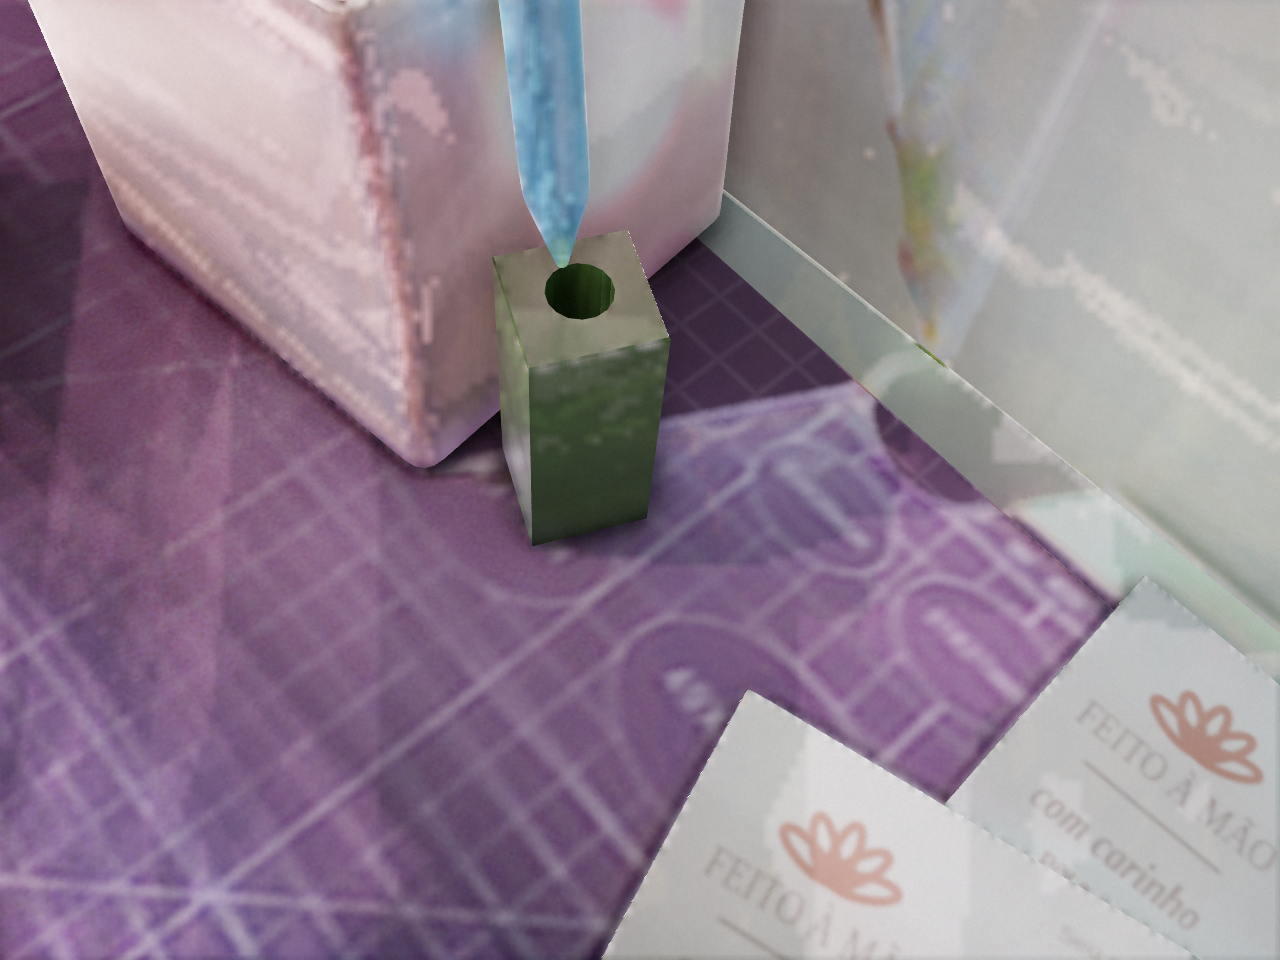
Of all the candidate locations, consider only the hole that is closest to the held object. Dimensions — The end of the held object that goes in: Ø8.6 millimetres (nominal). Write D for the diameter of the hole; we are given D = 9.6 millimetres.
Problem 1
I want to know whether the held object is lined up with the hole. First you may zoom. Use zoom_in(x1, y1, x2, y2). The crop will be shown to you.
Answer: zoom_in(460, 120, 700, 360)
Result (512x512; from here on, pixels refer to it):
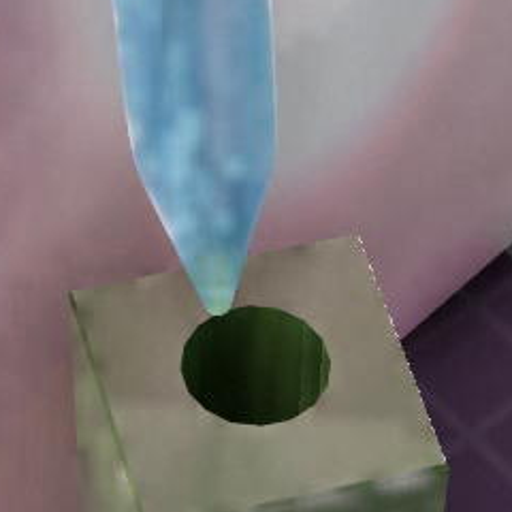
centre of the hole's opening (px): (255, 365)
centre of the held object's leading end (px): (218, 305)
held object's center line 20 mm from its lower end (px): (198, 80)
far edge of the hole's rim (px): (256, 305)
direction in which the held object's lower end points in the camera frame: [0.01, 0.51, 0.86]
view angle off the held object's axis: 39.7 deg
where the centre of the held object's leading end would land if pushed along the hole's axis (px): (217, 355)
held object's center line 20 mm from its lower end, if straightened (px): (221, 84)

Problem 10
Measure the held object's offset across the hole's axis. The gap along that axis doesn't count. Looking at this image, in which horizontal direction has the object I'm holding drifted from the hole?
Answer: To the left.

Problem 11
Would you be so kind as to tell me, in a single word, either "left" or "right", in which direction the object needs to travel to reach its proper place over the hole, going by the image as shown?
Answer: right

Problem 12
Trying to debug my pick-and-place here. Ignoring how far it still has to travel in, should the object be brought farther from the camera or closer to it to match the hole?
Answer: Closer

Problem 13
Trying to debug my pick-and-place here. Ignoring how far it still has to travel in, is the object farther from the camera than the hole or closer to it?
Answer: Farther

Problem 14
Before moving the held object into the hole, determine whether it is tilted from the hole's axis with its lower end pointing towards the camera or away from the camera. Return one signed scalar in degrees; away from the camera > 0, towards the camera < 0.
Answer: -0.9
